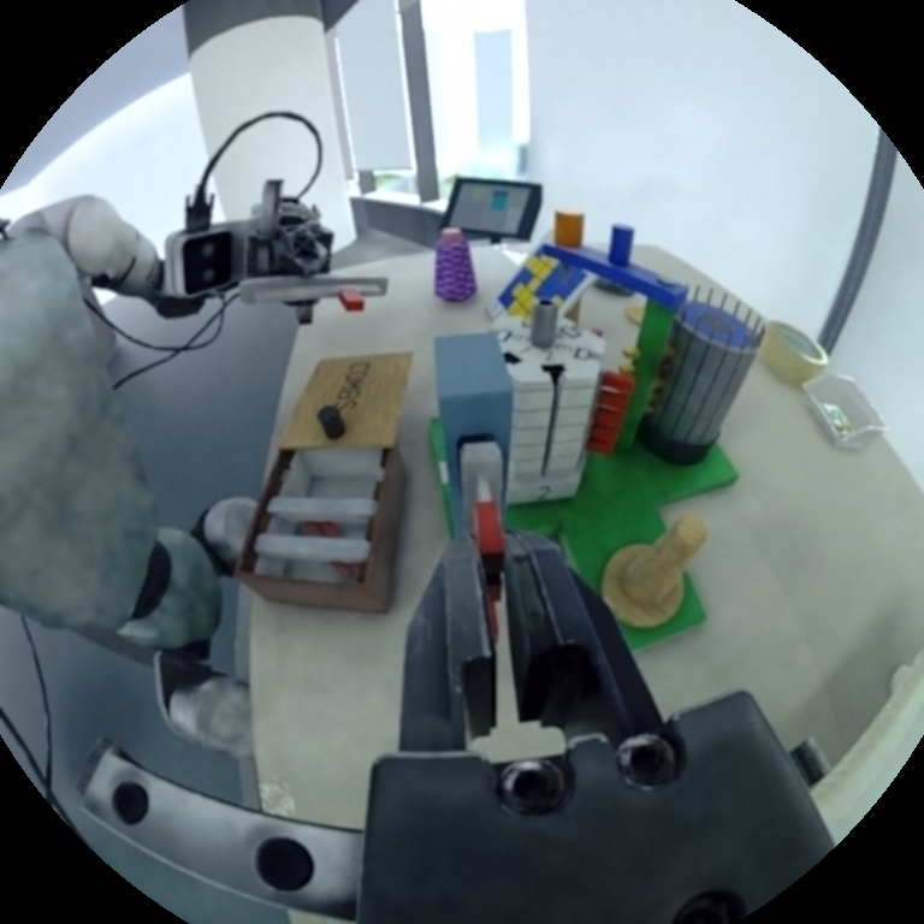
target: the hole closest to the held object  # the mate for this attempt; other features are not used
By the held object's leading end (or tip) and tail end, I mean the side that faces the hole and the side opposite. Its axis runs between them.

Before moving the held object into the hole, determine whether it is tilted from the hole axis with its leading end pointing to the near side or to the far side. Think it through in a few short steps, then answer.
If it were straight, the held object would be seen about 61° from end-on
It's seen about 47° from end-on
Its tail end leans 61 - 47 = 14° to the near side, so its leading end points to the far side
Answer: Far side
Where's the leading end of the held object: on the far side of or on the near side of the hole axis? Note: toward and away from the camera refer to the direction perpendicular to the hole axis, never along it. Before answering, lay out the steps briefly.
Leading end at (480, 534), hole at (478, 508)
Gap along the axis ≈ 12.6 mm
Pushed straight in, it lands at (476, 506)
Its miss has a component of 2.1 px to the near side
Scale that way ≈ 1.38 px/mm
Offset = 2.1 / 1.38 = 1.5 mm
Answer: Near side
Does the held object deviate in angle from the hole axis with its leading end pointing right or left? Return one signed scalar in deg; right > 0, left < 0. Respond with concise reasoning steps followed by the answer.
Leading end at (480, 534)
30 mm back along its center line: (488, 602)
If it were straight, that would be at (490, 611)
The difference has a component of 0.8 px left
At about 3.08 px/mm, that's 0.8 / 3.08 = 0.3 mm
Its tail end leans asin(0.3 / 30) = 1° that way, so its leading end points right
Answer: 1
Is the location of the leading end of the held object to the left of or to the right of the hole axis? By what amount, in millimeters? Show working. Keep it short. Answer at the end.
Leading end at (480, 534), hole at (478, 508)
Gap along the axis ≈ 12.6 mm
Pushed straight in, it lands at (476, 506)
Its miss has a component of 1.1 px left
Scale that way ≈ 2.55 px/mm
Offset = 1.1 / 2.55 = 0.4 mm
Answer: Left, 0.4 mm
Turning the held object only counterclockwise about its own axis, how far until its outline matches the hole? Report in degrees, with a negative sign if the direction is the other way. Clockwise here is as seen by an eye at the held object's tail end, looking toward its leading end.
1
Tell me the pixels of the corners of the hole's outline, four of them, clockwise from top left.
(455, 436), (496, 432), (492, 552), (466, 555)
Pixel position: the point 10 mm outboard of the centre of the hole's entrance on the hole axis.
(481, 530)
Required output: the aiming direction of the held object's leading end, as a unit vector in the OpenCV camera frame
[-0.05, -0.58, 0.81]
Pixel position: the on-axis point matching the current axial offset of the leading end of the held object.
(482, 535)
